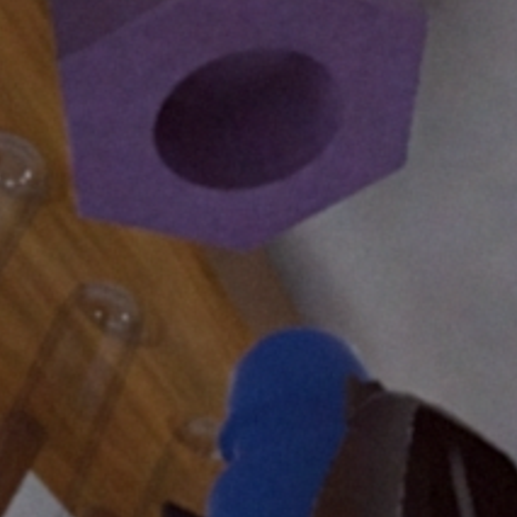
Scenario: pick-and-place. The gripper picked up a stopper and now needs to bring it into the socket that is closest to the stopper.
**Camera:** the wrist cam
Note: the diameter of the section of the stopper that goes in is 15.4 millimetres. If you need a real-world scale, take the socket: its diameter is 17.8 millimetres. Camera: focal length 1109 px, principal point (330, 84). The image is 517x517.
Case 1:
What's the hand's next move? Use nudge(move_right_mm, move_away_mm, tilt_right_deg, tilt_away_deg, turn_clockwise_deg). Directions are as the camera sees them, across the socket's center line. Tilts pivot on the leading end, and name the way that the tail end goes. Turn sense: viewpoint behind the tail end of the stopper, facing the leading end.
nudge(2.1, 0.0, 5, -2, 0)
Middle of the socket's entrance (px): (250, 123)
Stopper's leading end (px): (291, 351)
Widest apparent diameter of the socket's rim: 196 px
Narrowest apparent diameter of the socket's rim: 136 px
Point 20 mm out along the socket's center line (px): (303, 297)
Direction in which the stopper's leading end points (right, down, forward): [-0.19, -0.70, 0.69]
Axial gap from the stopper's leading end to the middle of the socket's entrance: 0.024 m
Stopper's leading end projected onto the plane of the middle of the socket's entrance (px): (229, 129)
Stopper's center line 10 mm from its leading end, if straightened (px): (325, 471)
